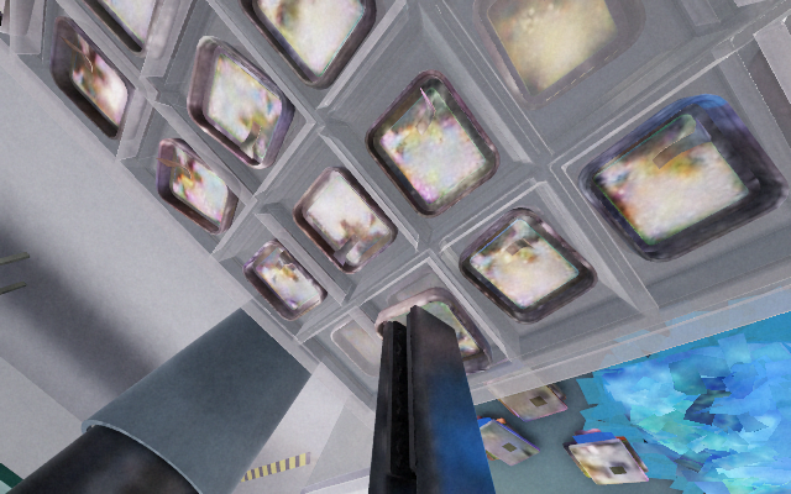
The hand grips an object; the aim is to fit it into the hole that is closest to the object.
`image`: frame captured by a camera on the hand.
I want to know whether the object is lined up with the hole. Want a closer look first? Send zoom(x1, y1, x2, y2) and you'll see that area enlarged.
zoom(270, 164, 600, 494)
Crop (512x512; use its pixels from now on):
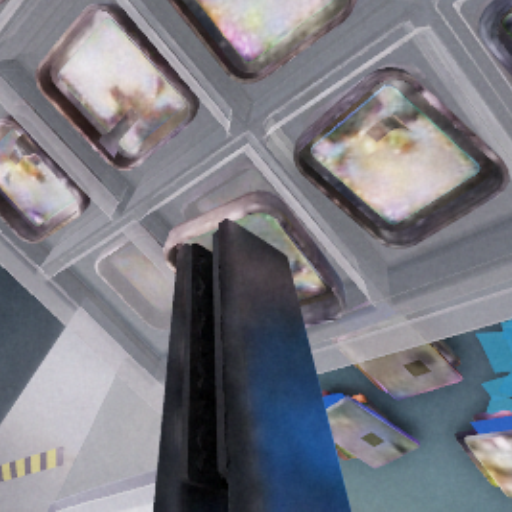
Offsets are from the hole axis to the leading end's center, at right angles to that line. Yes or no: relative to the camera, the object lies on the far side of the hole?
No
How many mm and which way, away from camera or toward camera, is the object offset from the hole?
7.9 mm toward the camera.
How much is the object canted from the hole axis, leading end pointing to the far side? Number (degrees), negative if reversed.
-5
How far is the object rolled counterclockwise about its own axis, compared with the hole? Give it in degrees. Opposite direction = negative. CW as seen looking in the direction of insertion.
-7
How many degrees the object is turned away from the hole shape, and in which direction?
7° clockwise
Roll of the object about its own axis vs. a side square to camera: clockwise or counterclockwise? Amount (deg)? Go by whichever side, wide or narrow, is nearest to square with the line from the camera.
Counterclockwise, 36°
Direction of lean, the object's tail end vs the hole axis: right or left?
Right
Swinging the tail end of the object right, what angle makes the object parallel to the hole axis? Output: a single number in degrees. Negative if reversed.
-5
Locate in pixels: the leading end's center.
(255, 258)
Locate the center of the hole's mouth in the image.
(247, 264)
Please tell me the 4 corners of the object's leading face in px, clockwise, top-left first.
(161, 228), (271, 179), (351, 288), (242, 319)
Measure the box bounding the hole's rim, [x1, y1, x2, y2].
[131, 150, 376, 352]
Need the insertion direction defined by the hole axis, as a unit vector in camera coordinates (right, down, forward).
[0.26, -0.39, 0.88]
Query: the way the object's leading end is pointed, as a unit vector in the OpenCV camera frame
[0.19, -0.48, 0.86]
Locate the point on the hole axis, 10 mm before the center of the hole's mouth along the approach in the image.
(242, 286)
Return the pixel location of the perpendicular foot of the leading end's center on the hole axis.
(245, 276)
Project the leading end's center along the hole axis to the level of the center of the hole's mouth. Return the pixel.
(257, 246)
